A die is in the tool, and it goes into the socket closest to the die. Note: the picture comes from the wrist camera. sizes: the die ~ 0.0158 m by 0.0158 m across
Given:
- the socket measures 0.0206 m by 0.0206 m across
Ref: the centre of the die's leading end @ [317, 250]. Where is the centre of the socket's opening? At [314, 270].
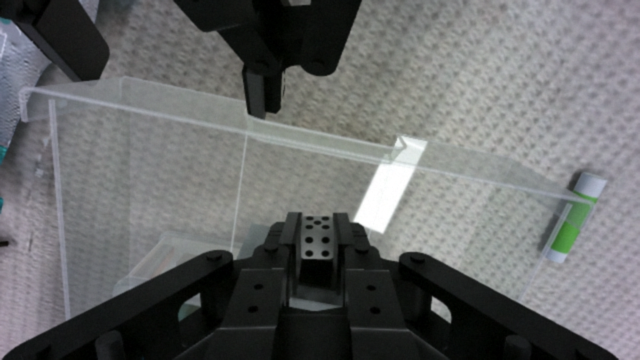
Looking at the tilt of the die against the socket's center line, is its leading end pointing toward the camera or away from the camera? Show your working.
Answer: Leading end at [317, 250]
10 mm back along its center line: [317, 233]
If it were straight, that would be at [321, 232]
The difference has a component of 1.0 px toward the camera
At about 1.03 px/mm, that's 1.0 / 1.03 = 1.0 mm
Its back end leans asin(1.0 / 10) = 6° that way, so its leading end points away from the camera
Answer: Away
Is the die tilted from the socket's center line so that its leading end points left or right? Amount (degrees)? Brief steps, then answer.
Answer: Leading end at [317, 250]
10 mm back along its center line: [317, 233]
If it were straight, that would be at [321, 232]
The difference has a component of 4.1 px left
At about 2.11 px/mm, that's 4.1 / 2.11 = 1.9 mm
Its back end leans asin(1.9 / 10) = 11° that way, so its leading end points right
Answer: 11° right
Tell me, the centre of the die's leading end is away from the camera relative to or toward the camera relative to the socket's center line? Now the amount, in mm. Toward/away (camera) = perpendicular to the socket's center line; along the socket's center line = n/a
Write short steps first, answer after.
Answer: Leading end at [317, 250], socket at [314, 270]
Gap along the axis ≈ 7.6 mm
Pushed straight in, it lands at [314, 263]
Its miss has a component of 7.1 px away from the camera
Scale that way ≈ 1.21 px/mm
Offset = 7.1 / 1.21 = 5.9 mm
Answer: 5.9 mm away
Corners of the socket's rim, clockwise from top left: [295, 254], [334, 262], [336, 288], [291, 280]
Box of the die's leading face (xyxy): [300, 240, 333, 260]
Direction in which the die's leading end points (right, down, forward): [-0.01, 0.91, 0.42]
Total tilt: 13°
